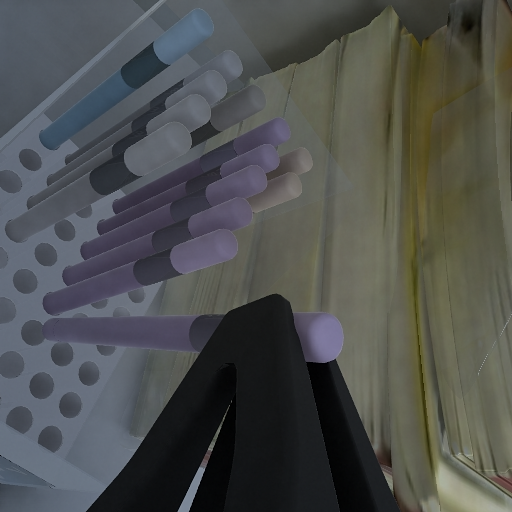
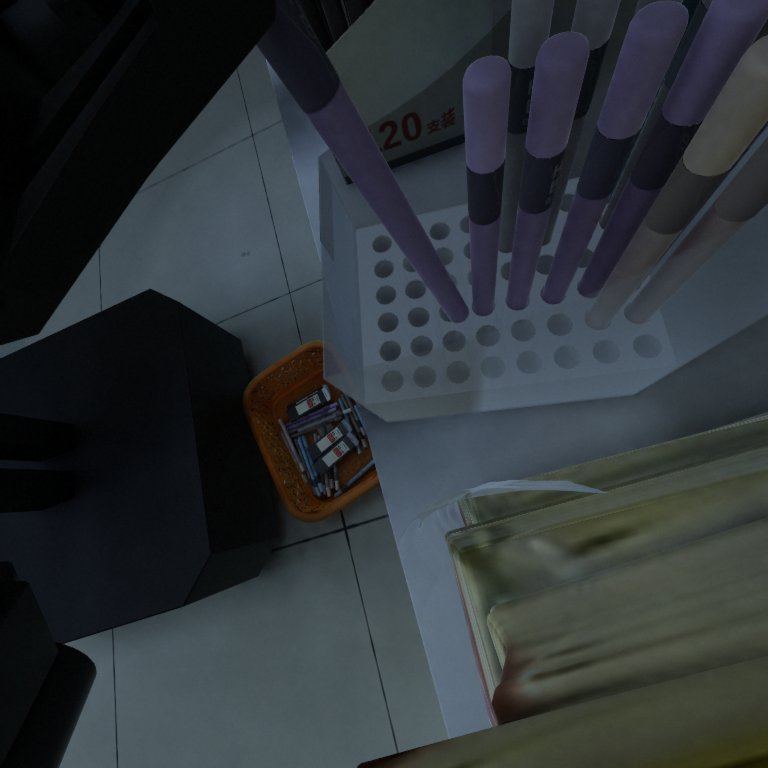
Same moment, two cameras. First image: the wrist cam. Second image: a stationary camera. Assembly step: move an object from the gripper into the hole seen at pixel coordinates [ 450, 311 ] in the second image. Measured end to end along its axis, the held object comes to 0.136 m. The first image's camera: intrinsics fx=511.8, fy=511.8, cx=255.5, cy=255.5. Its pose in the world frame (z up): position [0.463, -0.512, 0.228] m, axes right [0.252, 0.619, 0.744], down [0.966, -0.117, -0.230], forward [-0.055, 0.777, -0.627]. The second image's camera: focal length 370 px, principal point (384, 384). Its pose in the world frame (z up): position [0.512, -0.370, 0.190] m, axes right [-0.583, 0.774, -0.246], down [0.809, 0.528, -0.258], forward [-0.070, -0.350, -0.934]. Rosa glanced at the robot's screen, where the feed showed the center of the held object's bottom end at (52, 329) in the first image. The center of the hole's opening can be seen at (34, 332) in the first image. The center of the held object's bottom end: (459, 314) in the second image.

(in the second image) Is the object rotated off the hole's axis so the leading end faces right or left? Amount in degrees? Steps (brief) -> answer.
Leading end at (459, 314)
50 mm back along its center line: (415, 244)
If it were straight, that would be at (449, 239)
The difference has a component of 34.9 px left
At about 3.49 px/mm, that's 34.9 / 3.49 = 10.0 mm
Its back end leans asin(10.0 / 50) = 12° that way, so its leading end points right
=> 12 degrees right
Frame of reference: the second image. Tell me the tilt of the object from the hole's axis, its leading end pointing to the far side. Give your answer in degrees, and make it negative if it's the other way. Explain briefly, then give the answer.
If it were straight, the object would be seen about 26° from end-on
It's seen about 29° from end-on
Its back end leans 29 - 26 = 3° to the far side, so its leading end points to the near side
=> -3
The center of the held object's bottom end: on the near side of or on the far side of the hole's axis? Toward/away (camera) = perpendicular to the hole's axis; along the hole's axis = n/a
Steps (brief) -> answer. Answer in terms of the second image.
The second image: leading end at (459, 314), hole at (450, 311)
The first image: leading end at (52, 329), hole at (34, 332)
Let g be the gap along the axis, d the offset away from the second image's camera, and s the offset to the right in the second image
s ≈ 3.5 mm
In the second image it looks -2.2 mm out along the axis: 0.44 g + 0.9 d - 0.02 s = -2.2
In the first image it looks 6.2 mm out along the axis: 0.45 g - 0.57 d + 0.69 s = 6.2
Solving: g = 3.3 mm, d = -4.0 mm
=> Near side
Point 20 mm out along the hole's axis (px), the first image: (61, 324)
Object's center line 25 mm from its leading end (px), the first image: (78, 330)
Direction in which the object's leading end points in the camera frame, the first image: [-0.65, 0.10, 0.75]
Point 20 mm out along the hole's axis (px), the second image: (446, 287)
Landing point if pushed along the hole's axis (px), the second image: (459, 318)
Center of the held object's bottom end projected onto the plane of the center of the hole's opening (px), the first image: (48, 330)
